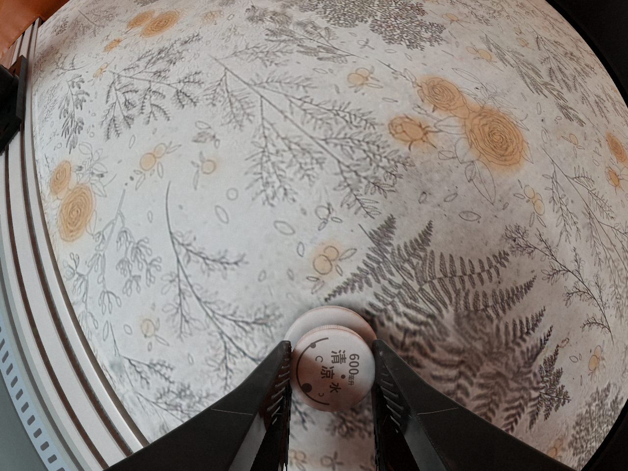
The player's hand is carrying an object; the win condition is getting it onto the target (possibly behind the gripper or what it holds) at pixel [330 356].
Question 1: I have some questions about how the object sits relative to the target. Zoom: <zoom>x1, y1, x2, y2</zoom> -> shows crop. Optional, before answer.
<zoom>240, 270, 420, 450</zoom>
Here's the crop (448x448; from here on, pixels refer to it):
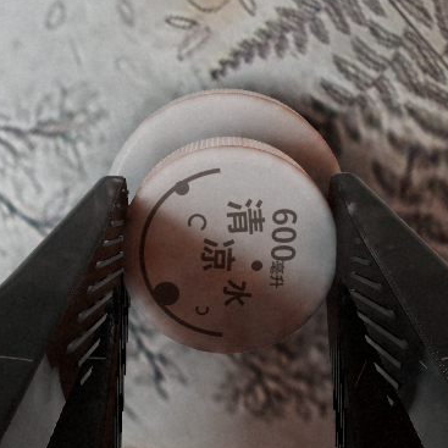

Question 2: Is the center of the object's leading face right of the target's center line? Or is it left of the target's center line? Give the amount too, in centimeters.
0.0 cm

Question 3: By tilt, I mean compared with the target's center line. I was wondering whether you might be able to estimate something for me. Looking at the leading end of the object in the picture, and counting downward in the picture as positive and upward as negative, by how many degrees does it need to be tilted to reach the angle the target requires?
-2°

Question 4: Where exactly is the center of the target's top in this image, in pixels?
(225, 214)

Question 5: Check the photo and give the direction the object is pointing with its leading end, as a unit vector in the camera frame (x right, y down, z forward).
[0.04, 0.26, 0.96]

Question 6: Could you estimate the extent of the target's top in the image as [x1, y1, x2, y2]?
[101, 93, 348, 329]

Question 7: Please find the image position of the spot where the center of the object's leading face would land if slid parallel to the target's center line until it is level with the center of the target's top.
(226, 226)

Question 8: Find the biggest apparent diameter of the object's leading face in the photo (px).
199

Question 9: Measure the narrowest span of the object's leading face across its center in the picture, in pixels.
188

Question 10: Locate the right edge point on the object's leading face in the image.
(326, 230)

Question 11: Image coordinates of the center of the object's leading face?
(227, 233)

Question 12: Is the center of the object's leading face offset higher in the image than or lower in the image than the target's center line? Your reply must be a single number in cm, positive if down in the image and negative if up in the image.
0.2

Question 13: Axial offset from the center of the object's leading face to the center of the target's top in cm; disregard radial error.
Can't tell exactly when looking along the axis: roughly 0 to 1.1 cm. A side view would settle it.
